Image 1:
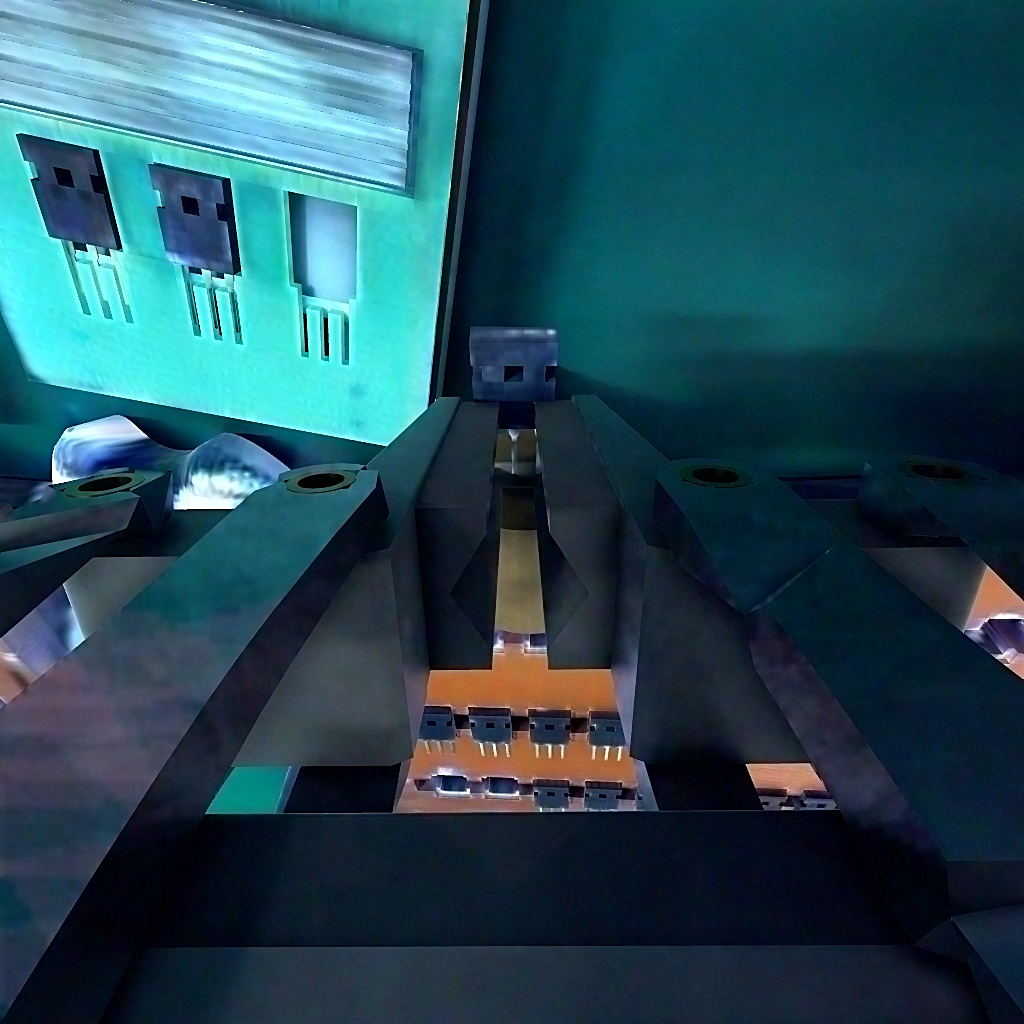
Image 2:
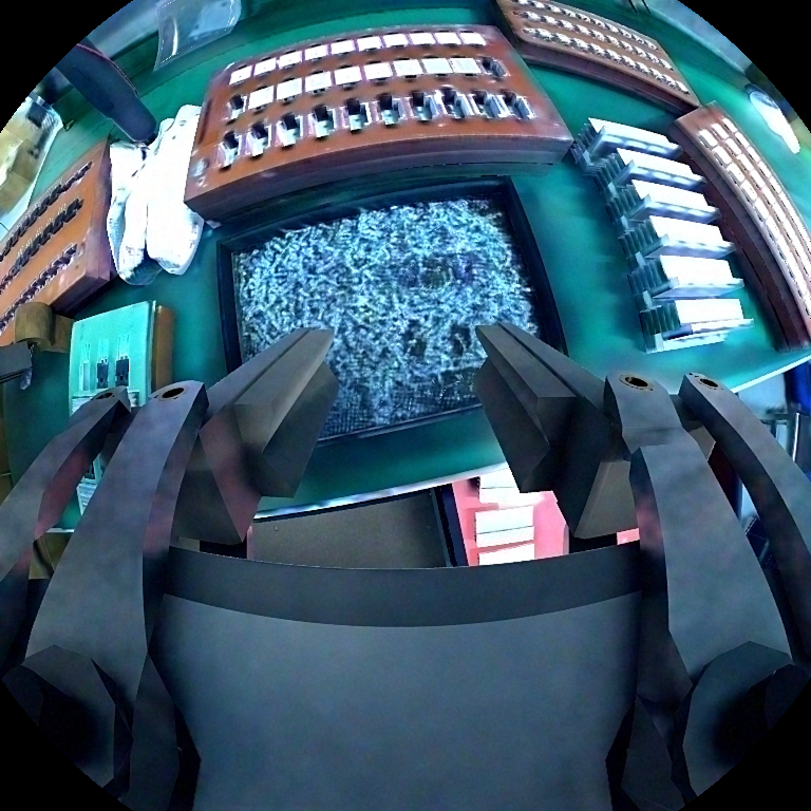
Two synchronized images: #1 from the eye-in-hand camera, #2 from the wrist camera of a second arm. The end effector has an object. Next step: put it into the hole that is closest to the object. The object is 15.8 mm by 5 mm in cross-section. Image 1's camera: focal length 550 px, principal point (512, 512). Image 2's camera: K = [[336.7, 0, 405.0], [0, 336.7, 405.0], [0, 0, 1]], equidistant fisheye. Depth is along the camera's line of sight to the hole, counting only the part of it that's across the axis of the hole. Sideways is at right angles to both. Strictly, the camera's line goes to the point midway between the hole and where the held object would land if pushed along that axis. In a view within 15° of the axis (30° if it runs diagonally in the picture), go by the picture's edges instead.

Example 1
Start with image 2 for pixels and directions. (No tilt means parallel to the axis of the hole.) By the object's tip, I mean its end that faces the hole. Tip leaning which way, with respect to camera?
Away from the camera.

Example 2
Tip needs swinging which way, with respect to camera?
Toward the camera.

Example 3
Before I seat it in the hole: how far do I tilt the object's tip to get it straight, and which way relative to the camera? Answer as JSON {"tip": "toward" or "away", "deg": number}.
{"tip": "toward", "deg": 4}

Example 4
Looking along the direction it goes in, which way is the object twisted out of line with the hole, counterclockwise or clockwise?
It's twisted 2° counterclockwise out of line.

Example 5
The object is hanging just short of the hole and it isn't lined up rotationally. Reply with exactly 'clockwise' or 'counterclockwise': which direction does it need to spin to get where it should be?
clockwise

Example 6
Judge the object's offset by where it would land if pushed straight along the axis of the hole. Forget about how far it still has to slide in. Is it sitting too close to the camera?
Yes

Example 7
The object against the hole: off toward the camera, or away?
toward the camera

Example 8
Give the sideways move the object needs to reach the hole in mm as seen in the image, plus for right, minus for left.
+1.5 mm

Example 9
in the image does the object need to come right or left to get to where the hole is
right

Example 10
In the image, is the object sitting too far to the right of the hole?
No

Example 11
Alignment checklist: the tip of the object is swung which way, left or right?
right
